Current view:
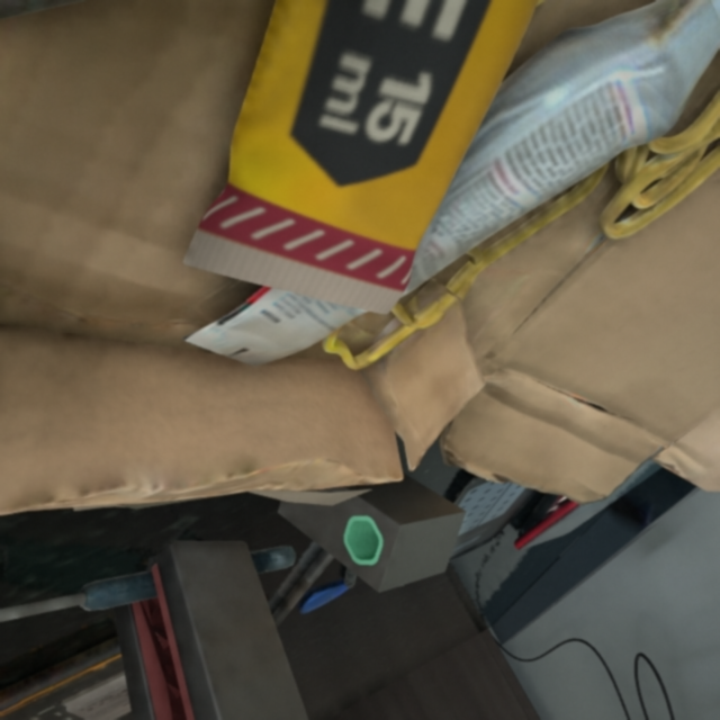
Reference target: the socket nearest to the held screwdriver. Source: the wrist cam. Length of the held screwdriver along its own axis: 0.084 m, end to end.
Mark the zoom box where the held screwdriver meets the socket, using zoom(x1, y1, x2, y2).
zoom(210, 440, 420, 650)
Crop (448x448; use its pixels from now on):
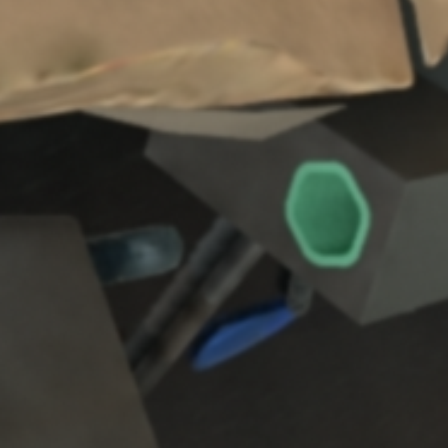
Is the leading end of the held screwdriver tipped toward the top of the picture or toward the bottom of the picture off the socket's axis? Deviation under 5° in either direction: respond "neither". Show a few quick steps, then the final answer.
Leading end at (172, 246)
10 mm back along its center line: (107, 259)
If it were straight, that would be at (99, 261)
The difference has a component of 0.8 px toward the top of the picture
At about 10.14 px/mm, that's 0.8 / 10.14 = 0.1 mm
Its rear end leans asin(0.1 / 10) = 1° that way, so its leading end points toward the bottom of the picture
Answer: neither
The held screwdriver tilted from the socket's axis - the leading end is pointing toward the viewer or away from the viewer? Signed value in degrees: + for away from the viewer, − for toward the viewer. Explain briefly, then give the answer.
Leading end at (172, 246)
10 mm back along its center line: (107, 259)
If it were straight, that would be at (99, 261)
The difference has a component of 7.0 px toward the viewer
At about 6.32 px/mm, that's 7.0 / 6.32 = 1.1 mm
Its rear end leans asin(1.1 / 10) = 6° that way, so its leading end points away from the viewer
Answer: 6
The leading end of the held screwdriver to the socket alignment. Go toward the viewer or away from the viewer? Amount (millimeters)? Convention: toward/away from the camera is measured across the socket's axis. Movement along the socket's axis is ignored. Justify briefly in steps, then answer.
Leading end at (172, 246), socket at (326, 213)
Gap along the axis ≈ 26.0 mm
Pushed straight in, it lands at (331, 211)
Its miss has a component of 5.1 px toward the viewer
Scale that way ≈ 6.13 px/mm
Offset = 5.1 / 6.13 = 0.8 mm
Answer: 0.8 mm away
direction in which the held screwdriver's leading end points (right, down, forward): [0.58, 0.10, 0.81]
